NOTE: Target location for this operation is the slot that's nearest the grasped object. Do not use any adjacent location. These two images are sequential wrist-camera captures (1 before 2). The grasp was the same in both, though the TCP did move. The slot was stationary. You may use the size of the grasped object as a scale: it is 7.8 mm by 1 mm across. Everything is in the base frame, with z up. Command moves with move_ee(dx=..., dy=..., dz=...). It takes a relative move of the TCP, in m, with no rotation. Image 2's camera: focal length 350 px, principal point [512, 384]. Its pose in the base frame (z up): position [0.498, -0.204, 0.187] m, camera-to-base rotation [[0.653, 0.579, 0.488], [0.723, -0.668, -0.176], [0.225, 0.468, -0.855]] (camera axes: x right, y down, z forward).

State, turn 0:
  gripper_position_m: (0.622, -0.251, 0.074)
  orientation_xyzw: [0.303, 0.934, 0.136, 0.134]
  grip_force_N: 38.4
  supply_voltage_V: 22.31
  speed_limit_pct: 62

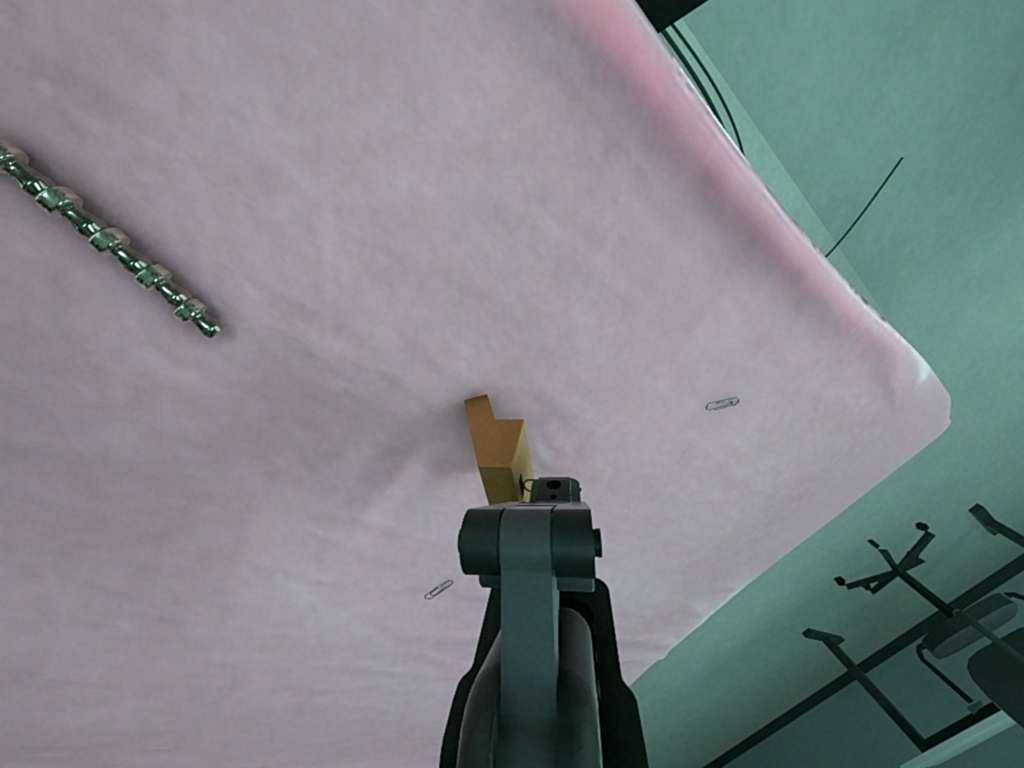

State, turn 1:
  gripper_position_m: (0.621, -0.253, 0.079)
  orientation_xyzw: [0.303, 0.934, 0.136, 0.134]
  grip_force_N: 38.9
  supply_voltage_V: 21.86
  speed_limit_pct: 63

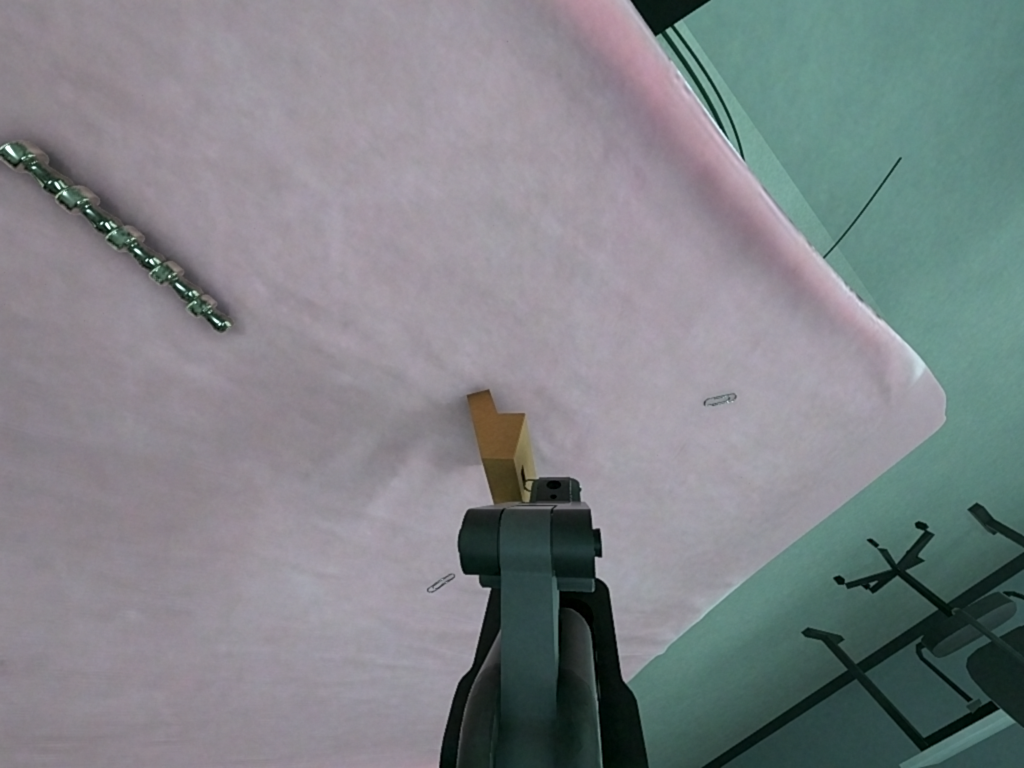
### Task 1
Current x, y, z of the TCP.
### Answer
(0.621, -0.253, 0.079)
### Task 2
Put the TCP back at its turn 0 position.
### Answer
move_ee(dx=0.001, dy=0.002, dz=-0.005)
